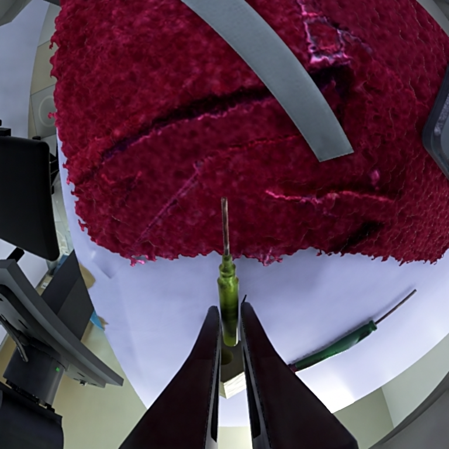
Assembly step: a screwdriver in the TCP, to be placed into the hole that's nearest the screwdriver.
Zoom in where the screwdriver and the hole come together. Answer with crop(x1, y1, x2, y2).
crop(170, 280, 270, 380)
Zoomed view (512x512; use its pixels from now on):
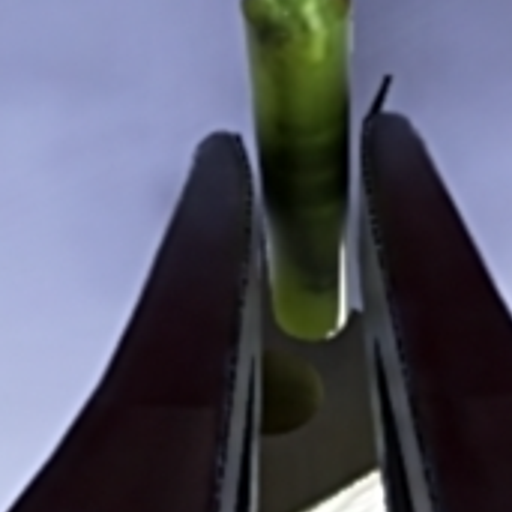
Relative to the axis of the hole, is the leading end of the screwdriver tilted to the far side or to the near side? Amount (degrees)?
3° to the near side
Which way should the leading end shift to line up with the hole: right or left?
Left
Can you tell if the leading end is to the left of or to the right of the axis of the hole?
Right
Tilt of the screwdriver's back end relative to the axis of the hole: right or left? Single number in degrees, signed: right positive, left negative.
1
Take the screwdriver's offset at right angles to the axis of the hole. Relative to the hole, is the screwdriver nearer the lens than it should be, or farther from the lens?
Farther
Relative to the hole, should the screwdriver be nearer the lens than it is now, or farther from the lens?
Nearer
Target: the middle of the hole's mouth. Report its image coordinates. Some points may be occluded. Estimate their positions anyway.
(270, 392)
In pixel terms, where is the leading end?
(311, 311)
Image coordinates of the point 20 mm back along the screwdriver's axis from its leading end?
(306, 204)
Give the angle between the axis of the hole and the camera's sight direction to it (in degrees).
24
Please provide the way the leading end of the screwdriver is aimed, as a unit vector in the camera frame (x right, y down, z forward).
[0.05, 0.88, 0.48]
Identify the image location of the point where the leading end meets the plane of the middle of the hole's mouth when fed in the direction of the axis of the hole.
(315, 362)
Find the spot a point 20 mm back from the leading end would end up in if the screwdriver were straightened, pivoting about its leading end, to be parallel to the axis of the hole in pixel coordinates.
(305, 214)
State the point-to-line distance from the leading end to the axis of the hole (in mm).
6.5
